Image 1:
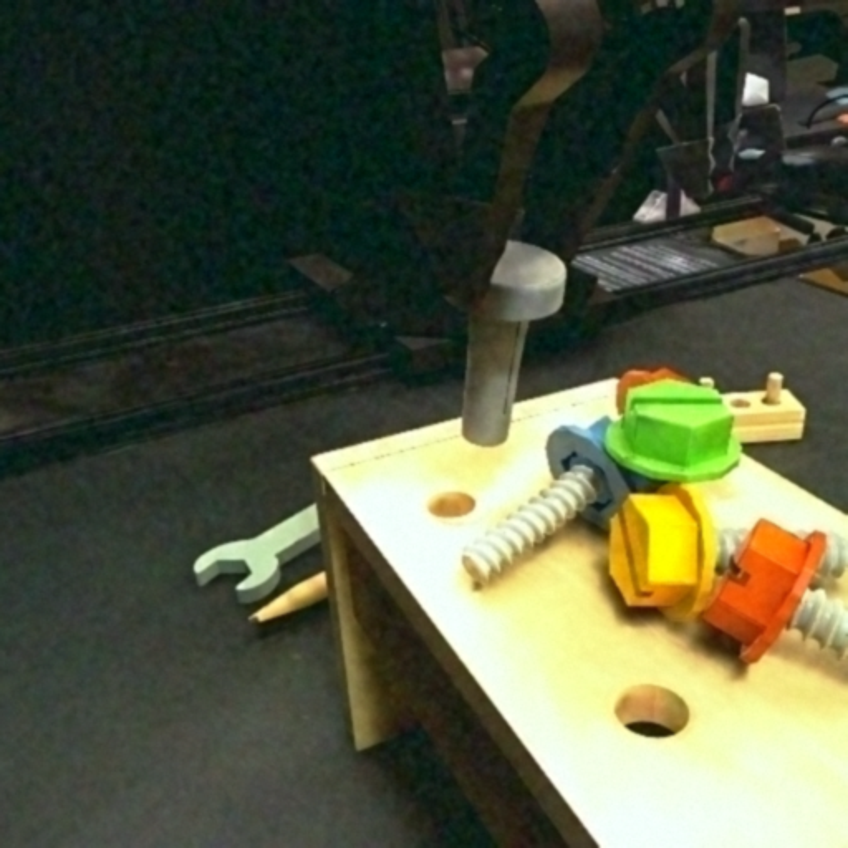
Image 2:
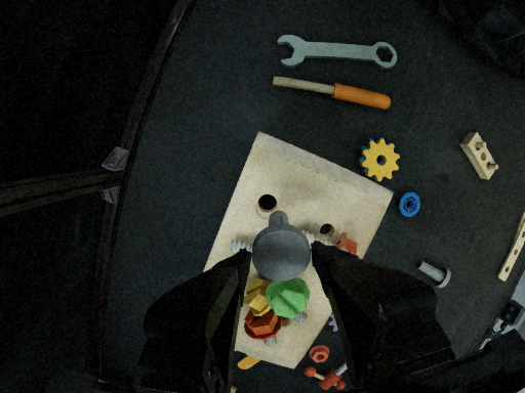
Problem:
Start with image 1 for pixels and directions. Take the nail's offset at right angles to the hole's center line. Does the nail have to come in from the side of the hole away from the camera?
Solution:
Yes

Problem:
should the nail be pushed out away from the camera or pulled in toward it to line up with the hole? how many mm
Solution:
pulled in toward the camera, 1.5 mm

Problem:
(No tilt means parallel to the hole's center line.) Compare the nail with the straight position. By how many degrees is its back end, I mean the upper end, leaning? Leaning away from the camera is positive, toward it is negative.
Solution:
-6°

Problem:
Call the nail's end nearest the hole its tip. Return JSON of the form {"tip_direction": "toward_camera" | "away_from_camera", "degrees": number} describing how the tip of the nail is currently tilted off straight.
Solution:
{"tip_direction": "away_from_camera", "degrees": 6}

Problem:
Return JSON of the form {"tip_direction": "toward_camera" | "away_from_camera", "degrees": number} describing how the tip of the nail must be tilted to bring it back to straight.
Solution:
{"tip_direction": "toward_camera", "degrees": 6}

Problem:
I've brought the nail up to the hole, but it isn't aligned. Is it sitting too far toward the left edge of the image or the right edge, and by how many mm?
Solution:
The right edge, 11.0 mm

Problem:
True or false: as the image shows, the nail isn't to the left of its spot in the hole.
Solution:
True

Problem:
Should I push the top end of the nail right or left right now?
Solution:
Left

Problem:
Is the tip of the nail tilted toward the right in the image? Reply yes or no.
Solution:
no

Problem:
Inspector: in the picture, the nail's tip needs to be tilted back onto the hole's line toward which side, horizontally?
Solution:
Right
